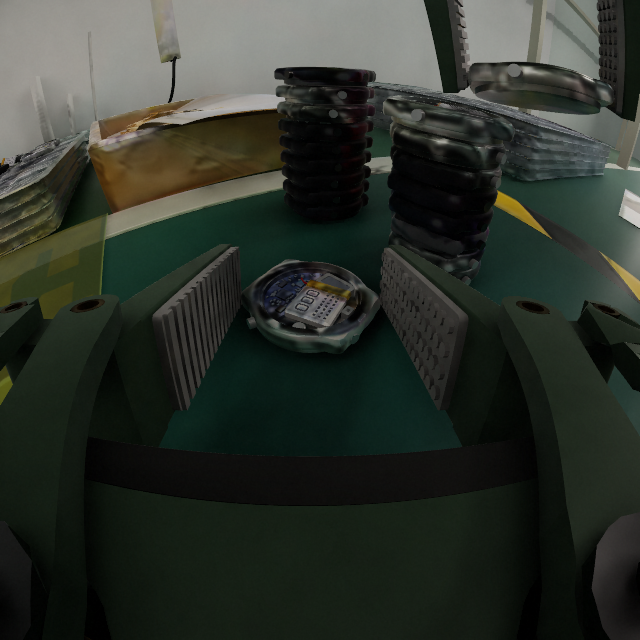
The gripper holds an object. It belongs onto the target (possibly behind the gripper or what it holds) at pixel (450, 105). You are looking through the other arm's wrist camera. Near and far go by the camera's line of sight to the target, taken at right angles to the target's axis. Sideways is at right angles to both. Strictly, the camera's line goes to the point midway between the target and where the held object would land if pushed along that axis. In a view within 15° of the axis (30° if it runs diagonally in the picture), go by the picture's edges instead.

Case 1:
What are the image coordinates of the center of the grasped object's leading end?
[537, 103]
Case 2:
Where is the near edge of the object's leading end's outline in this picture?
[546, 94]
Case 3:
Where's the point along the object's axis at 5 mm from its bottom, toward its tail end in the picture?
[537, 89]
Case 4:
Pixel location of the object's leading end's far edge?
[531, 110]
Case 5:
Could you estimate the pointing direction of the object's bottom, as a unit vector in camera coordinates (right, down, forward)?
[0.07, 0.86, 0.51]
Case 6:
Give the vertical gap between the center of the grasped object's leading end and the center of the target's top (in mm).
9 mm
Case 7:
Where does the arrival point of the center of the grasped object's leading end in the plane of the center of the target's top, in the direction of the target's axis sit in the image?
[532, 129]
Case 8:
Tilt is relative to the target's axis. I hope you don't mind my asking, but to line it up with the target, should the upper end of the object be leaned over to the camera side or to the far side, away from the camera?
Camera side
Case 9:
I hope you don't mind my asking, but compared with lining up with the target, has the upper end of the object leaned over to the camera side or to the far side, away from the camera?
Far side
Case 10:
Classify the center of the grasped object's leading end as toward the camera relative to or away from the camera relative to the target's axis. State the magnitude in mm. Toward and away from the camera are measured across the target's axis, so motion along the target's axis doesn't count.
Hard to tell from this view: probably between 20 mm toward and 7 mm toward. I'd look again from closer, or from another side.
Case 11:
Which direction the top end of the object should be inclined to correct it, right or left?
It should be inclined to the right.
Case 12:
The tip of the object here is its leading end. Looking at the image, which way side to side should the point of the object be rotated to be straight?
Left
